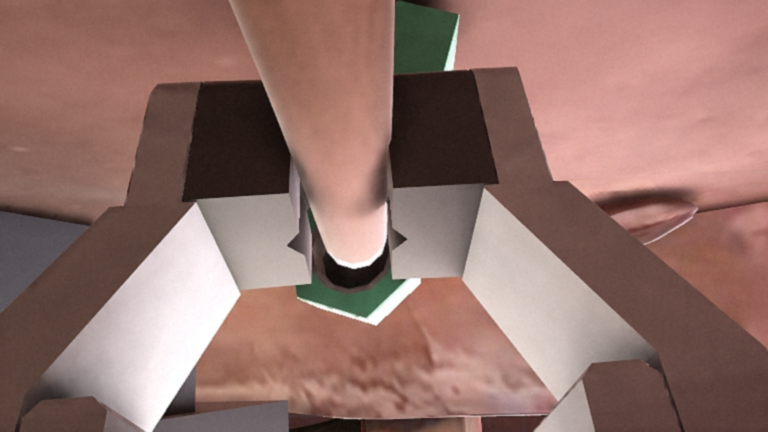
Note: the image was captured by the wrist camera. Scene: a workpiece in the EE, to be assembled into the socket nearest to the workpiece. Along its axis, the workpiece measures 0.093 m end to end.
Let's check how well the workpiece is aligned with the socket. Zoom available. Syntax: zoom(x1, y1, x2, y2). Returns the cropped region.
zoom(240, 110, 470, 340)
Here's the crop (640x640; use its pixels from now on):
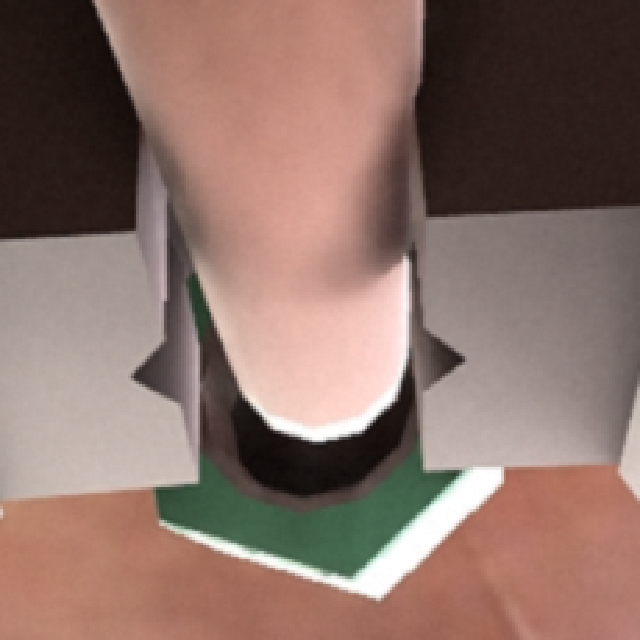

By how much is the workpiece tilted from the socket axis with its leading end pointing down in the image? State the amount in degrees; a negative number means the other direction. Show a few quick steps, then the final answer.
Leading end at (321, 351)
50 mm back along its center line: (278, 195)
If it were straight, that would be at (165, 81)
The difference has a component of 113.6 px down in the image
At about 26.08 px/mm, that's 113.6 / 26.08 = 4.4 mm
Its back end leans asin(4.4 / 50) = 5° that way, so its leading end points up in the image
Answer: -5

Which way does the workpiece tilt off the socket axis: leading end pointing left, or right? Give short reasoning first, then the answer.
Leading end at (321, 351)
50 mm back along its center line: (278, 195)
If it were straight, that would be at (165, 81)
The difference has a component of 114.5 px right
At about 27.22 px/mm, that's 114.5 / 27.22 = 4.2 mm
Its back end leans asin(4.2 / 50) = 5° that way, so its leading end points left
Answer: Left

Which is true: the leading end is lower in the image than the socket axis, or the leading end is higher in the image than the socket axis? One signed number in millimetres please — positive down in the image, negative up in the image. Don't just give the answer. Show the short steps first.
Leading end at (321, 351), socket at (307, 383)
Gap along the axis ≈ 18.2 mm
Pushed straight in, it lands at (347, 397)
Its miss has a component of 14.5 px down in the image
Scale that way ≈ 12.52 px/mm
Offset = 14.5 / 12.52 = 1.2 mm
Answer: +1.2

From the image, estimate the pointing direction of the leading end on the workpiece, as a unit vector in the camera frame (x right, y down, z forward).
[-0.02, 0.15, 0.99]

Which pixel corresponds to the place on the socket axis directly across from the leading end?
(275, 335)
